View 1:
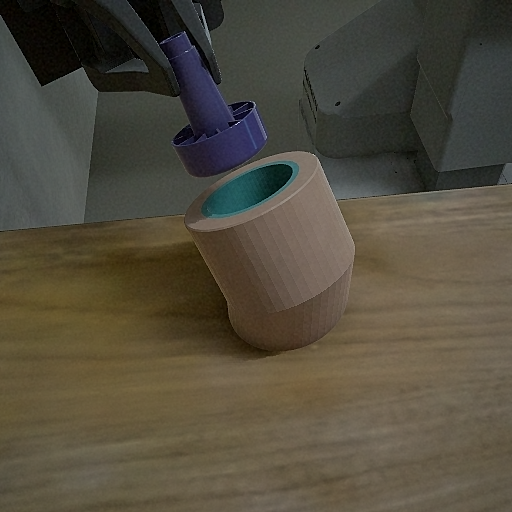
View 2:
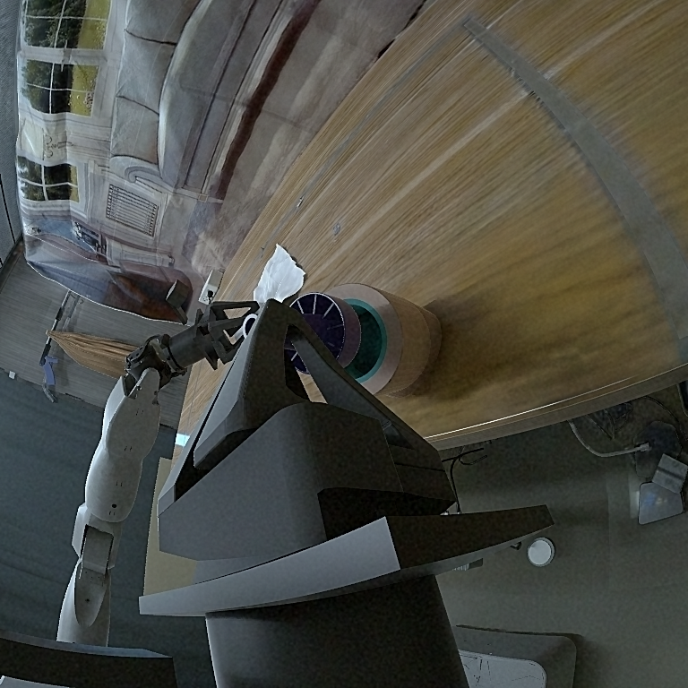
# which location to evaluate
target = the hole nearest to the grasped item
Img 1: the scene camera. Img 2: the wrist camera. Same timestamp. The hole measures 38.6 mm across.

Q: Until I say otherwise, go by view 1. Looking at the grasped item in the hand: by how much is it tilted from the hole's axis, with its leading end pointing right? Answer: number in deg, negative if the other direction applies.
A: -1
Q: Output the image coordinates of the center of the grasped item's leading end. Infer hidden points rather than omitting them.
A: (229, 157)
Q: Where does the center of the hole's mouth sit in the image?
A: (249, 188)
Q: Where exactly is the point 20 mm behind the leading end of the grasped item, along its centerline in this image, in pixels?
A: (207, 112)
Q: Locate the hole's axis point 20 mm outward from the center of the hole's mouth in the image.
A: (228, 145)
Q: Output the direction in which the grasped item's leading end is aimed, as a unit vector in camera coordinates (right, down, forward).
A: [0.40, 0.80, 0.44]
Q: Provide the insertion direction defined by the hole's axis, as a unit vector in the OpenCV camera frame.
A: [0.41, 0.81, 0.43]
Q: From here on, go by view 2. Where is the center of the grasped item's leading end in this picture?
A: (330, 335)
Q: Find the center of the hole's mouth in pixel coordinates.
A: (347, 341)
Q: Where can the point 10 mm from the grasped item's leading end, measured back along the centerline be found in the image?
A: (318, 333)
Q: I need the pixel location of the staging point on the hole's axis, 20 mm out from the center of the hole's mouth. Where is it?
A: (325, 340)
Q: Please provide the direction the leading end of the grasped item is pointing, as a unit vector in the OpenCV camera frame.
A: [0.54, 0.03, 0.84]
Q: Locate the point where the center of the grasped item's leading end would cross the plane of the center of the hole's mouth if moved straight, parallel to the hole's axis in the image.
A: (348, 336)
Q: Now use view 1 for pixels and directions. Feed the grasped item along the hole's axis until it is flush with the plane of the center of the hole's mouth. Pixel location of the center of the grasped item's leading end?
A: (246, 191)
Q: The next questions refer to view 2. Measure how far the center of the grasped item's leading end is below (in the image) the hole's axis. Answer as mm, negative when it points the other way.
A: -2.8
